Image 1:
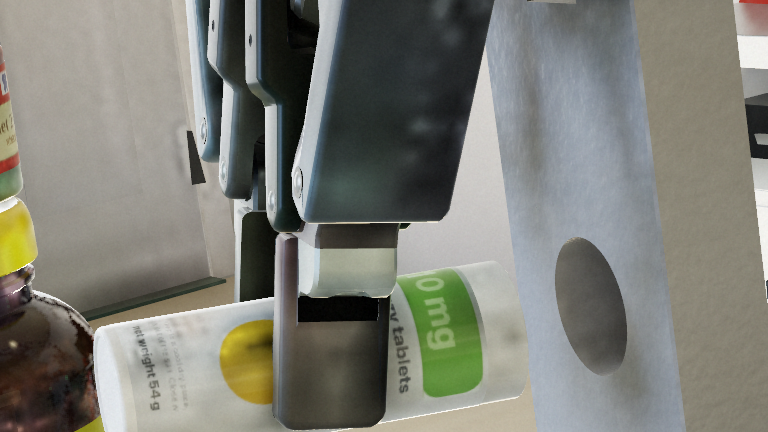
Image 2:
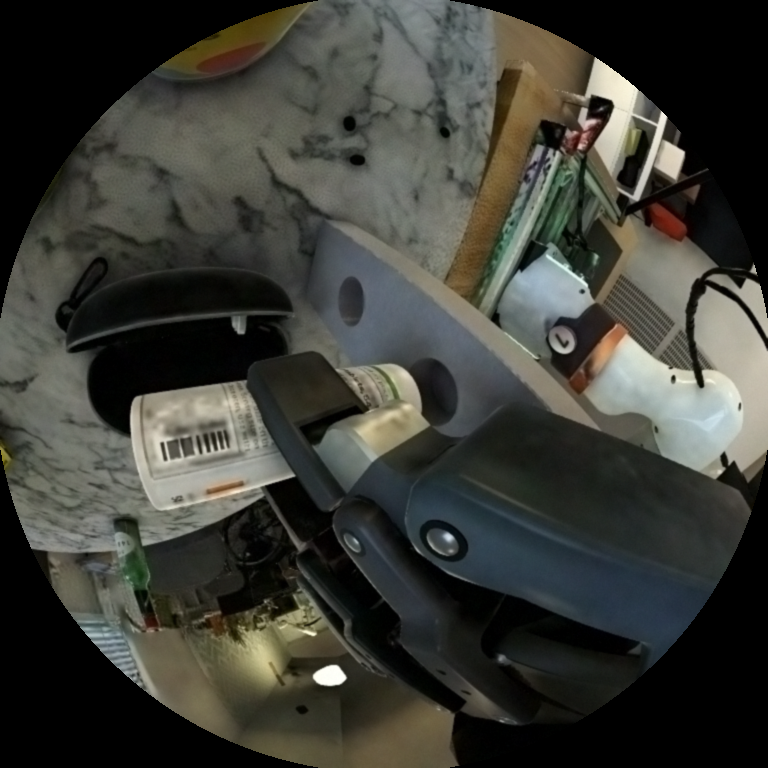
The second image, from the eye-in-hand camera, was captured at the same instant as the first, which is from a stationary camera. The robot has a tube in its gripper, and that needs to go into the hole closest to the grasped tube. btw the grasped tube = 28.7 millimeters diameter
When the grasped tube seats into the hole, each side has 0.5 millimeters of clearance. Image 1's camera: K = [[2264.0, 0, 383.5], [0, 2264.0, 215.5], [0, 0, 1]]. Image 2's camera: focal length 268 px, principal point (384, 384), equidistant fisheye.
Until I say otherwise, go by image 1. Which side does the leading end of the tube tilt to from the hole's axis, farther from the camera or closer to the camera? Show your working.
If it were straight, the tube would be seen about 65° from end-on
It's seen about 71° from end-on
Its back end leans 71 - 65 = 6° farther from the camera, so its leading end points closer to the camera
Answer: Closer
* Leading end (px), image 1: (503, 329)
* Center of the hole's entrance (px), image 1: (590, 306)
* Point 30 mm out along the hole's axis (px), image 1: (461, 338)
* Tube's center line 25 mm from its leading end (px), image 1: (387, 349)
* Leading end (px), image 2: (392, 402)
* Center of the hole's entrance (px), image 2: (429, 392)
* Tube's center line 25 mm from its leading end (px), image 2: (335, 415)
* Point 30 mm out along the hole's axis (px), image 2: (370, 409)
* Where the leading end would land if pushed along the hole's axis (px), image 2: (429, 391)
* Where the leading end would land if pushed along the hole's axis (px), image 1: (589, 308)
